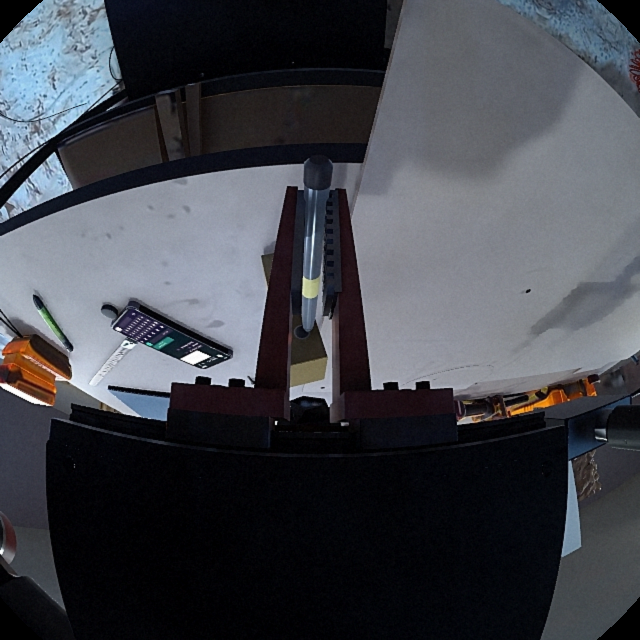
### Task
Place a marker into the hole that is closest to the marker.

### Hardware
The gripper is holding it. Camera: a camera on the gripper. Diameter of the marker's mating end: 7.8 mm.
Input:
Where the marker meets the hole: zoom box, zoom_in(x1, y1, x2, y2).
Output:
zoom_in(250, 270, 350, 370)
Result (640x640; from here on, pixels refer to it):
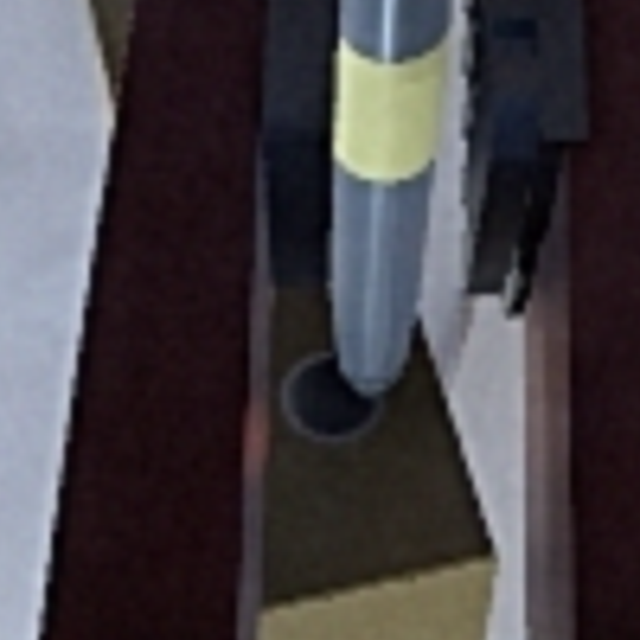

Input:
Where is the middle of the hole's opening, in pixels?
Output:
(333, 396)

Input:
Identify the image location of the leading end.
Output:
(369, 390)

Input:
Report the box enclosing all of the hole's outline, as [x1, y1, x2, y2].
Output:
[288, 358, 377, 435]

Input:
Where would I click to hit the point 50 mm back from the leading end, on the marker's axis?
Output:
(384, 143)

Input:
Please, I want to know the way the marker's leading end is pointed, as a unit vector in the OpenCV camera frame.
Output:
[-0.06, 0.43, 0.90]

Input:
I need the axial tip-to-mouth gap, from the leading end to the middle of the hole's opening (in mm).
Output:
1.3 mm

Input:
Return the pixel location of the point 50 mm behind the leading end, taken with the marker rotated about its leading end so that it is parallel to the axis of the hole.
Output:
(376, 83)

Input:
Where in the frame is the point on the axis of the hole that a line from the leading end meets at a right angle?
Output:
(333, 390)

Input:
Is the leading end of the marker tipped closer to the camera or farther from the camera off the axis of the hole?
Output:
farther

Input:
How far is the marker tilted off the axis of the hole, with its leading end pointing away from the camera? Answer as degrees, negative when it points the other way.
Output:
+7

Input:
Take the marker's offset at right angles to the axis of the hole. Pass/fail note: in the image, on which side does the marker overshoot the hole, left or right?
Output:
Right

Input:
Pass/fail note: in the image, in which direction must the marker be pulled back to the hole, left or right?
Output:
Left
